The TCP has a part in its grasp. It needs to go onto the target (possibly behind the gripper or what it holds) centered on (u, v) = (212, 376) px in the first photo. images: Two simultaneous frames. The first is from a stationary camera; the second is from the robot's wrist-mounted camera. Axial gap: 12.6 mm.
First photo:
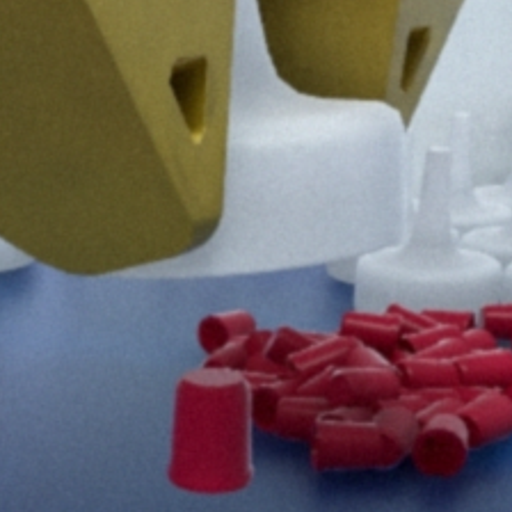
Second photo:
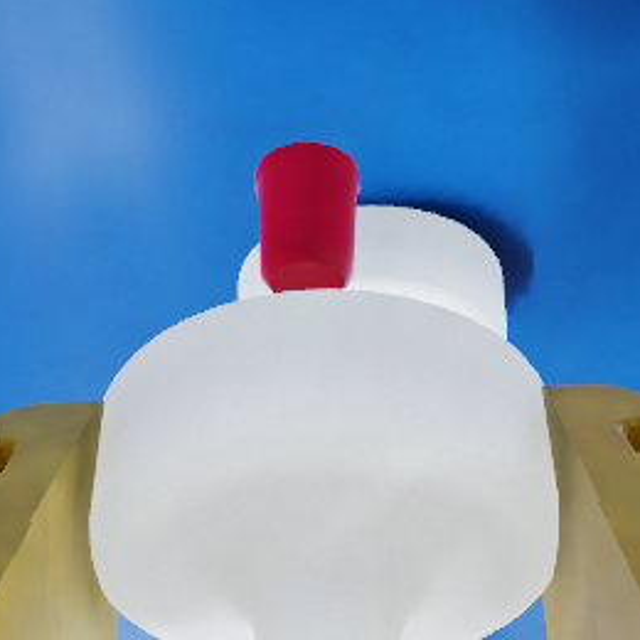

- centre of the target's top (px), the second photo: [306, 283]
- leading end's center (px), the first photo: [228, 245]
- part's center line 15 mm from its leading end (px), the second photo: [328, 622]
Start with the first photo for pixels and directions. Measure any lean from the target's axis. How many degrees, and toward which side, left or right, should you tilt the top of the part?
5 degrees, right
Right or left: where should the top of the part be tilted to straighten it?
right
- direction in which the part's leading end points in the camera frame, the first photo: [0.10, 0.94, 0.32]
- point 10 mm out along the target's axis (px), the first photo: [215, 274]
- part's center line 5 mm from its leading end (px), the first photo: [225, 190]
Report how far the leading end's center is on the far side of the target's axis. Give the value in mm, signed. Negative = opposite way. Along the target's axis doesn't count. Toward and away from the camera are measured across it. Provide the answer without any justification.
1
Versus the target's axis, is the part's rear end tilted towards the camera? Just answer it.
no
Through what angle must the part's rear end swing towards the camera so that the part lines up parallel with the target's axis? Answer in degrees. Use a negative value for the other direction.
3
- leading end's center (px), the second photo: [328, 431]
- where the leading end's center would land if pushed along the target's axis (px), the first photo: [224, 373]
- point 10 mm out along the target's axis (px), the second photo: [306, 397]
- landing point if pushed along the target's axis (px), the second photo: [327, 286]
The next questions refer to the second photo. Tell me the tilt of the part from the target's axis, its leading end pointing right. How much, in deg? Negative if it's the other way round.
0
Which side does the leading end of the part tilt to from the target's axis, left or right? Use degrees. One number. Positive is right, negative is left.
0
